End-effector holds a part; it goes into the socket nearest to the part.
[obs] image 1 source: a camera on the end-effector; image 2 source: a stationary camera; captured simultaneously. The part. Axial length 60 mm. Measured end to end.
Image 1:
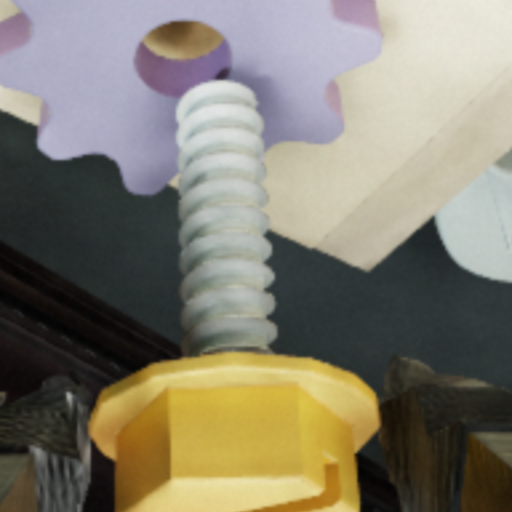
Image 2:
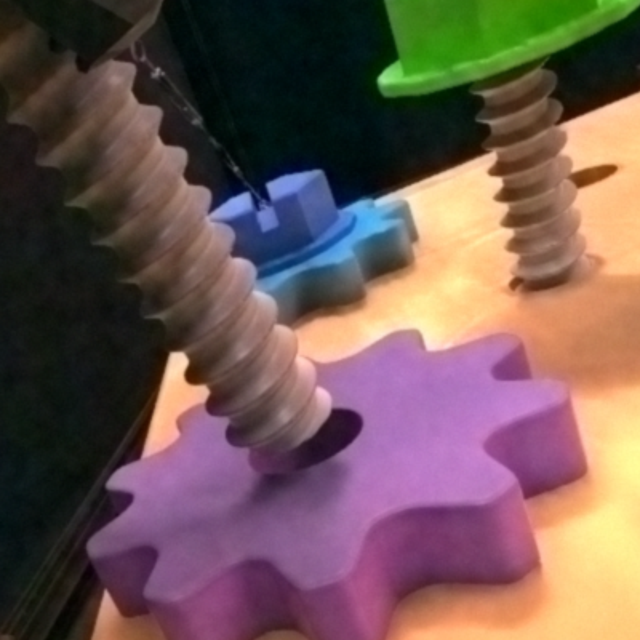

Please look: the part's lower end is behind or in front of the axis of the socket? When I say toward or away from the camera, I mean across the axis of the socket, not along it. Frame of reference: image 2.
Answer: in front

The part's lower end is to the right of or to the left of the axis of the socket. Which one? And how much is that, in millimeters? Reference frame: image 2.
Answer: left, 1.1 mm

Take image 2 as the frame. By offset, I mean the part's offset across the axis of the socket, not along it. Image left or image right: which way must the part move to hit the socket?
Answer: Image right

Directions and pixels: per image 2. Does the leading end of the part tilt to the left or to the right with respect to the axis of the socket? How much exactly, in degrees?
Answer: right, 9 degrees

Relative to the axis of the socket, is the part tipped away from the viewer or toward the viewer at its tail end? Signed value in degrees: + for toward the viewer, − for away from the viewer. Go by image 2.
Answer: 5

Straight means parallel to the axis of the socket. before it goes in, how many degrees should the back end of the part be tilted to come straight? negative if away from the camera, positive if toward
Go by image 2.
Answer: -5°
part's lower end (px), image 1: (216, 103)
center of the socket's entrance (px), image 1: (183, 61)
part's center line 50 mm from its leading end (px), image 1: (230, 440)
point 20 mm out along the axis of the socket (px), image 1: (184, 161)
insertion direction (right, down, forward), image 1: [0.03, -0.77, 0.64]
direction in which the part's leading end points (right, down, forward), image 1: [0.01, -0.87, 0.49]
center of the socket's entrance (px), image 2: (303, 439)
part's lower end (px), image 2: (286, 423)
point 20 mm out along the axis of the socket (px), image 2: (236, 274)
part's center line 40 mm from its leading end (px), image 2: (55, 62)
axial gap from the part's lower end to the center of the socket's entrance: 4.9 mm
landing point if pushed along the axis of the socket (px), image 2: (302, 463)
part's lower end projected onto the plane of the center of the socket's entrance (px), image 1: (215, 80)
